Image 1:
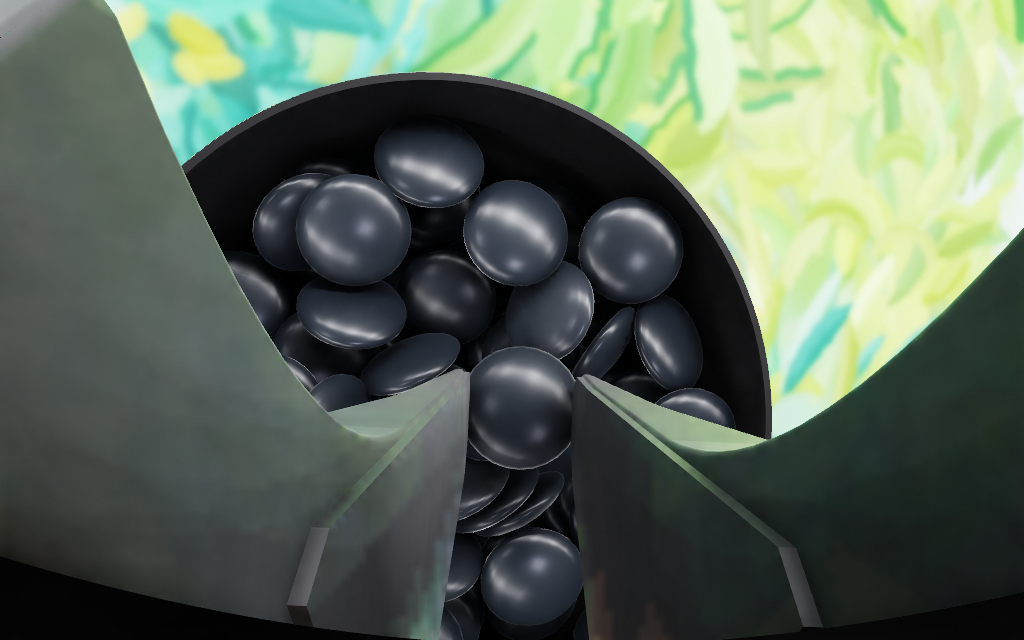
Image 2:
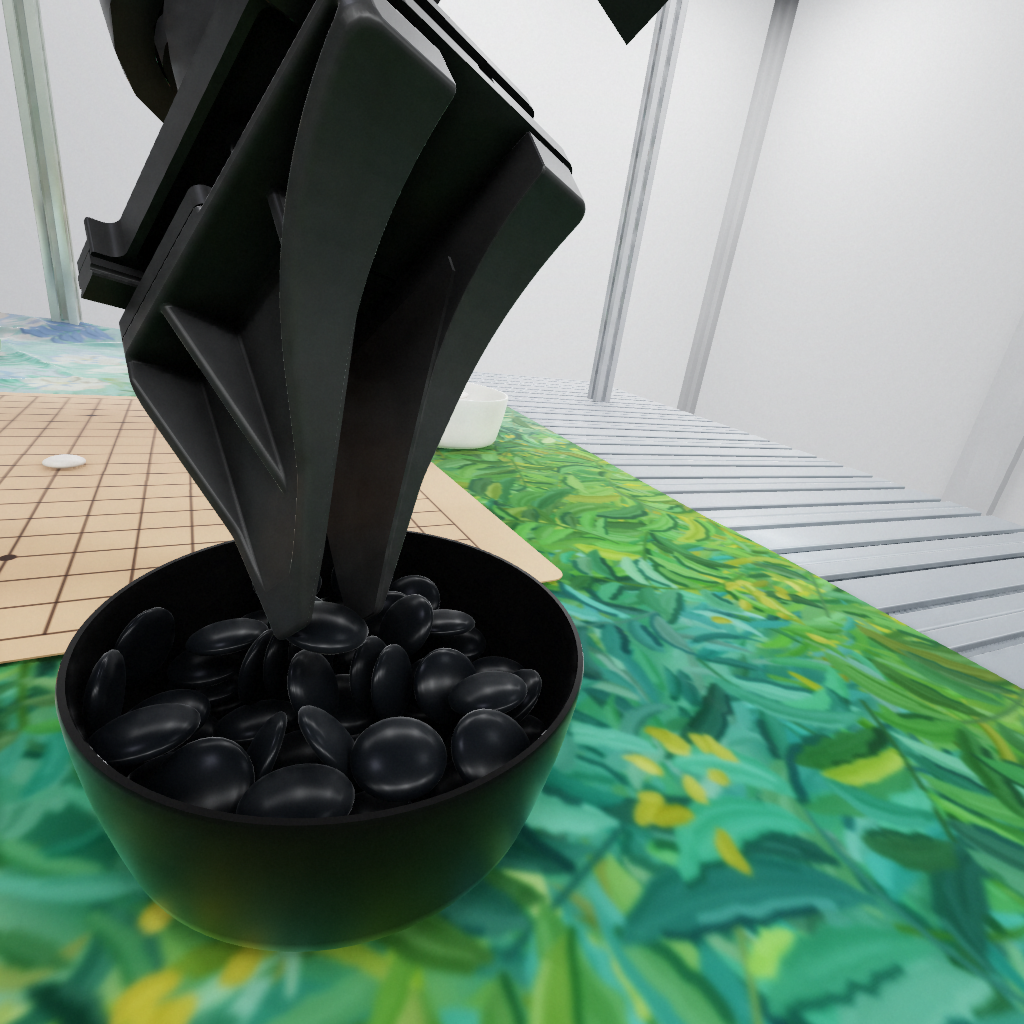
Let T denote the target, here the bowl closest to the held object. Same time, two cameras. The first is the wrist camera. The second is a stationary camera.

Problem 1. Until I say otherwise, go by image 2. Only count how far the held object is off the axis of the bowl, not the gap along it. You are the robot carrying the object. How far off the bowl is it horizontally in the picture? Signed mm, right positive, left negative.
-7.6 mm

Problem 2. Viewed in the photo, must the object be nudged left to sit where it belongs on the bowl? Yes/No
No

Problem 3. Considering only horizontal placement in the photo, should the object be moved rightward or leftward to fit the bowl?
It should be moved rightward.

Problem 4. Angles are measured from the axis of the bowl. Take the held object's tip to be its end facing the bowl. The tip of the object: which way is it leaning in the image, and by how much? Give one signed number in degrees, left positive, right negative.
10°

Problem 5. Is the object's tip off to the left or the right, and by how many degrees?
The left, 10°

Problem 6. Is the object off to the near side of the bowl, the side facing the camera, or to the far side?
near

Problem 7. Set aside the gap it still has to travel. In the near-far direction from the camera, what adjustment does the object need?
Move it farther from the camera.
